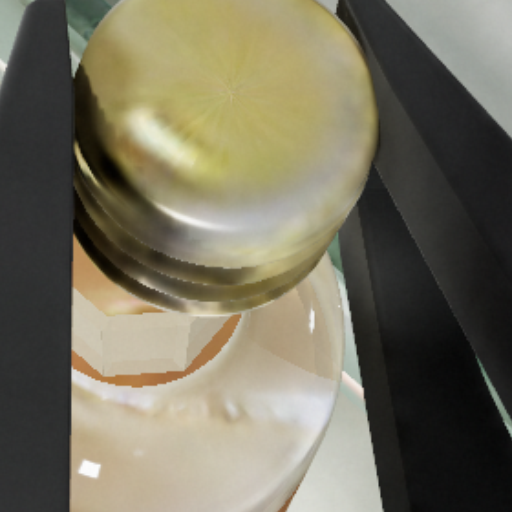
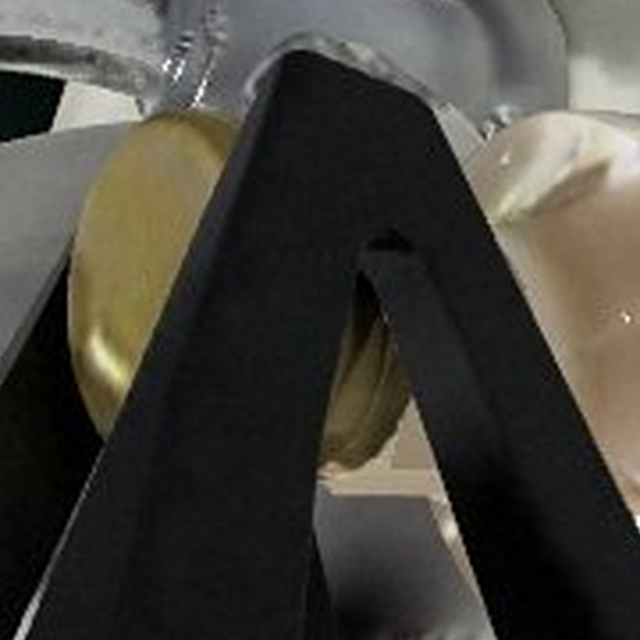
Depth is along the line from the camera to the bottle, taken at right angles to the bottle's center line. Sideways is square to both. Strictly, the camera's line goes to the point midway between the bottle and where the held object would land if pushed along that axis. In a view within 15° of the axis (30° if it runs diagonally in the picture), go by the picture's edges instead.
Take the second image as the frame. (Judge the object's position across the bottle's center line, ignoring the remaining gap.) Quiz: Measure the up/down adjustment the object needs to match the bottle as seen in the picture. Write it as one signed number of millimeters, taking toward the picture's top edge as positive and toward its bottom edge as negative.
-4.1 mm

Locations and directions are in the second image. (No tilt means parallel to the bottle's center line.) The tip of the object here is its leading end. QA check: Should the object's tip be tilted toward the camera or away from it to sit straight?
The tip should be tilted 4° toward the camera.

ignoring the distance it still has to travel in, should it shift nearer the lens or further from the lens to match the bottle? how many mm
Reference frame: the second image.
further from the lens, 5.0 mm

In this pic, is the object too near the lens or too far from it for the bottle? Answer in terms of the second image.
Too near

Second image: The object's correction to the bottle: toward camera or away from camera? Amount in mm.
Away from camera, 5.0 mm.
